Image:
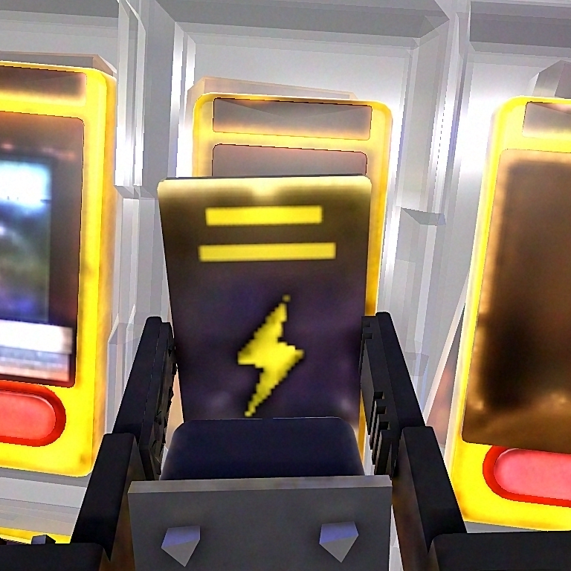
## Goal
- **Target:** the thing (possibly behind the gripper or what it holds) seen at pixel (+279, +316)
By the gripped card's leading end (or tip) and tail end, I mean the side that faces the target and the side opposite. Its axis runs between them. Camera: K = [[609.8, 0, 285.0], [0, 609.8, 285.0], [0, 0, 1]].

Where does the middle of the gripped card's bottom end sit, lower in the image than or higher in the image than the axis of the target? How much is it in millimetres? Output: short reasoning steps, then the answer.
Leading end at (269, 341), target at (279, 316)
Gap along the axis ≈ 28.6 mm
Pushed straight on, it lands at (279, 318)
Its miss has a component of 1.4 px down in the image
Scale that way ≈ 3.23 px/mm
Offset = 1.4 / 3.23 = 0.4 mm
=> 0.4 mm lower
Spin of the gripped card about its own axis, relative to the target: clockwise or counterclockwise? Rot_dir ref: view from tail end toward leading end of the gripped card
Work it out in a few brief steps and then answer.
Across its leading end, its midline runs from (176, 344) to (362, 339)
Matched to the target, that would run from (175, 338) to (361, 344)
So it's rolled about 4° counterclockwise
=> counterclockwise
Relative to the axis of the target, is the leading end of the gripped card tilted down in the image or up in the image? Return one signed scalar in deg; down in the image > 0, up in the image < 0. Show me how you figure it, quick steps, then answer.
Leading end at (269, 341)
10 mm back along its center line: (269, 363)
If it were straight, that would be at (264, 352)
The difference has a component of 12.0 px down in the image
At about 4.0 px/mm, that's 12.0 / 4.0 = 3.0 mm
Its tail end leans asin(3.0 / 10) = 17° that way, so its leading end points up in the image
=> -17
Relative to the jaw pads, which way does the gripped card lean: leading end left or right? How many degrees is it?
Hard to tell from this view: probably between 10° left and 20° right. I'd look again from closer, or from another side.
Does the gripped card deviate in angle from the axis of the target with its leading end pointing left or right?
left
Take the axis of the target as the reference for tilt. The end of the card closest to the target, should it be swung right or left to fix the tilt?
It should be swung right.
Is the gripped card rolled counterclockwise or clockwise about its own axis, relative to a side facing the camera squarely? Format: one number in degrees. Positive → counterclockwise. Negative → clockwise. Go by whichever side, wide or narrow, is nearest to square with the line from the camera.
2
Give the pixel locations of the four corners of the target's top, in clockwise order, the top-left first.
(193, 90), (395, 101), (358, 521), (179, 503)
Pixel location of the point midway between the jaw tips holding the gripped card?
(269, 338)
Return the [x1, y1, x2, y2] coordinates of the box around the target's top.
[179, 90, 395, 521]
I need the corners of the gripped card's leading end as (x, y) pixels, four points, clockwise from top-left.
(157, 177), (370, 173), (355, 468), (190, 473)
